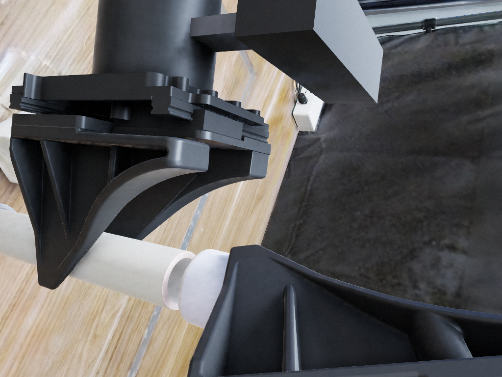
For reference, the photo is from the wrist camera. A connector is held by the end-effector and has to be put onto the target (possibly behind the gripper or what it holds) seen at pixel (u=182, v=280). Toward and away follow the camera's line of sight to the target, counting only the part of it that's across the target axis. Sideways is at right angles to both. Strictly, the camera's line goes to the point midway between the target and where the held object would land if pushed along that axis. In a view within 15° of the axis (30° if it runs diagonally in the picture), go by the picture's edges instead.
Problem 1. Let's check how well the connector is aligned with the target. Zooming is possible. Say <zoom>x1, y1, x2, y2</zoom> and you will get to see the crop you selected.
<zoom>120, 210, 250, 340</zoom>
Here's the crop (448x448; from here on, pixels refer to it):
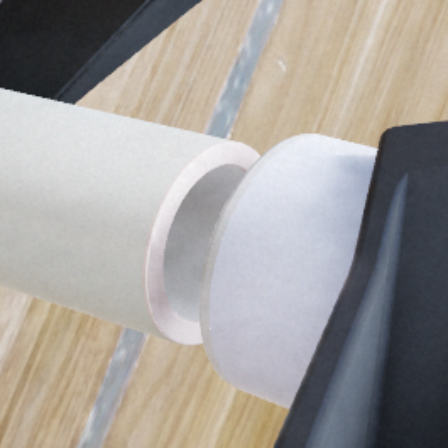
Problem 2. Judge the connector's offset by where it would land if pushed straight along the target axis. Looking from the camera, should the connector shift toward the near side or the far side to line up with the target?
Near side
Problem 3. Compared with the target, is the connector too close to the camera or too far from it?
Too far
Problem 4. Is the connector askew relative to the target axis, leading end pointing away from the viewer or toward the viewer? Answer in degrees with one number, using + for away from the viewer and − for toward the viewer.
1.4
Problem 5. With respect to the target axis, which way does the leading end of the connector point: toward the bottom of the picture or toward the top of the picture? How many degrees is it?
1.7° up
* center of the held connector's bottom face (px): [281, 259]
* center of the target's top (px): [216, 242]
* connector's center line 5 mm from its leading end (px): [312, 268]
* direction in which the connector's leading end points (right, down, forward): [-0.86, -0.12, 0.50]
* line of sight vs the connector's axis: 56.1°
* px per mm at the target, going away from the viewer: 4.4
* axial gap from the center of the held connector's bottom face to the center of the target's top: 8 mm
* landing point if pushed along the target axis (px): [230, 245]
